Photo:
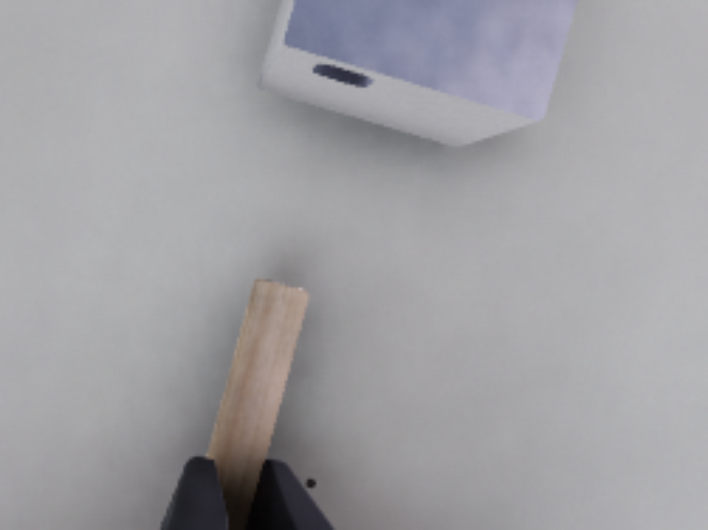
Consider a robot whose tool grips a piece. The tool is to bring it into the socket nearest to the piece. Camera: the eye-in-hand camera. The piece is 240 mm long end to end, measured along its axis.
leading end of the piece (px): (282, 284)
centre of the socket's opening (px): (342, 75)
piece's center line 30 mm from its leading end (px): (225, 494)
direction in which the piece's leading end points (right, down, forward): [0.26, -0.96, 0.03]
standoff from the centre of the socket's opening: 30 mm
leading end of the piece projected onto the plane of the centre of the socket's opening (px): (341, 79)

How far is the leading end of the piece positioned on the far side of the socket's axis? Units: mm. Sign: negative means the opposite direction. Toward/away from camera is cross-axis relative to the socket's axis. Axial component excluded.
2

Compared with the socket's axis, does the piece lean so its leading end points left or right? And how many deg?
left, 1.0°
